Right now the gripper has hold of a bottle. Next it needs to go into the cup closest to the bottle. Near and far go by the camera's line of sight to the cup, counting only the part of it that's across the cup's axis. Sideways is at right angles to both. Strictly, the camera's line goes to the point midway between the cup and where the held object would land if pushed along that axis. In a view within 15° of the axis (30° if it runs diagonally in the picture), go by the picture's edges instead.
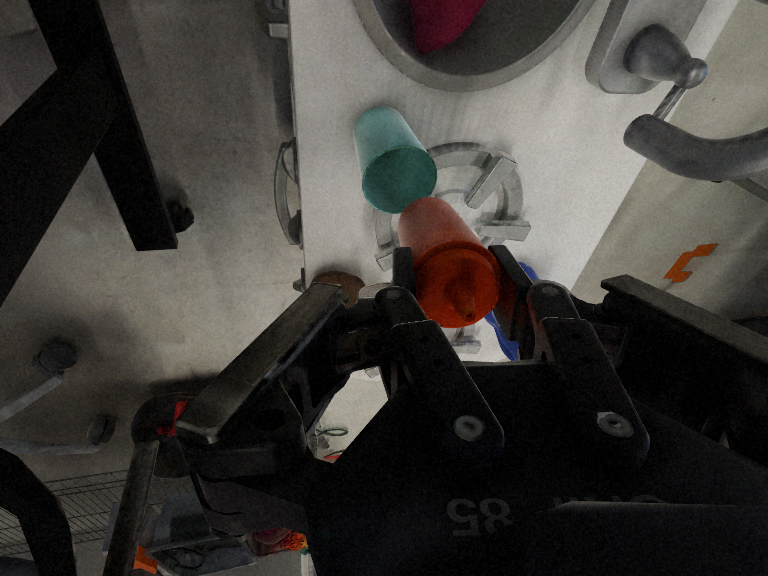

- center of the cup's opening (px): (400, 182)
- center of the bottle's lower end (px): (427, 226)
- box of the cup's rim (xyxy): [364, 147, 435, 212]
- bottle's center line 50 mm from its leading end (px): (441, 256)
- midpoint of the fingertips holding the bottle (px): (447, 267)
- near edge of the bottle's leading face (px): (416, 199)
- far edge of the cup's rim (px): (411, 209)
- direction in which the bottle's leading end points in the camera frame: [-0.02, -0.40, 0.92]
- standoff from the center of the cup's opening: 42 mm
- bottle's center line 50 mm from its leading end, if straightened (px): (456, 291)
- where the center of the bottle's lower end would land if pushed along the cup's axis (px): (410, 186)
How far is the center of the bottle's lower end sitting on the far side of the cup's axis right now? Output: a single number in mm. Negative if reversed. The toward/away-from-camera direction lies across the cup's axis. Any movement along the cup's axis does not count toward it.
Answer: +6
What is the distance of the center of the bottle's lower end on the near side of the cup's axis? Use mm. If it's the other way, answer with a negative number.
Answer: -6
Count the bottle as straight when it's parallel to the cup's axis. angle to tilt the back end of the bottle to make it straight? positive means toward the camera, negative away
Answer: -24°
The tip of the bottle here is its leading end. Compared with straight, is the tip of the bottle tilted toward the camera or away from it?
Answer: The tip is tilted 24° away from the camera.
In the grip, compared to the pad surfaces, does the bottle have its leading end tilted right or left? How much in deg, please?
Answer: left, 1°
